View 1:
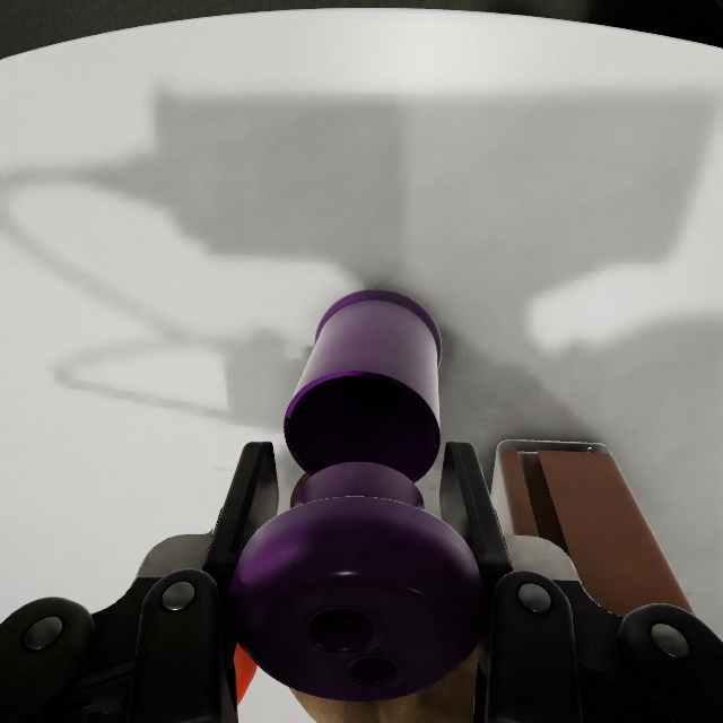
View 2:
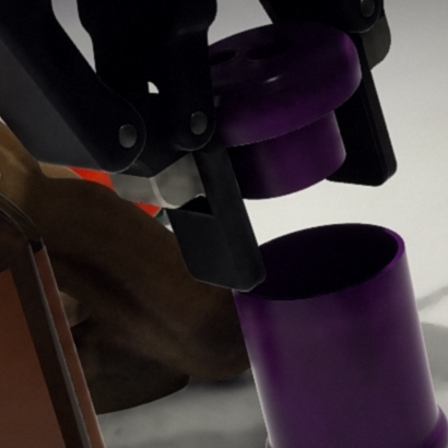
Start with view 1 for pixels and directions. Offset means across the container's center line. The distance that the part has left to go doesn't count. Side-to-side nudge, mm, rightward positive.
-2.8 mm
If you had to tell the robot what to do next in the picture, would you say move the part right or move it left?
I'd say move it left.
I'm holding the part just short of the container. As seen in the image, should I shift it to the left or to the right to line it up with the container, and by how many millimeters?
To the left, 2.8 mm
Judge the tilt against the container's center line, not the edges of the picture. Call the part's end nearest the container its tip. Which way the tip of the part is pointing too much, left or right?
It points too much to the left.
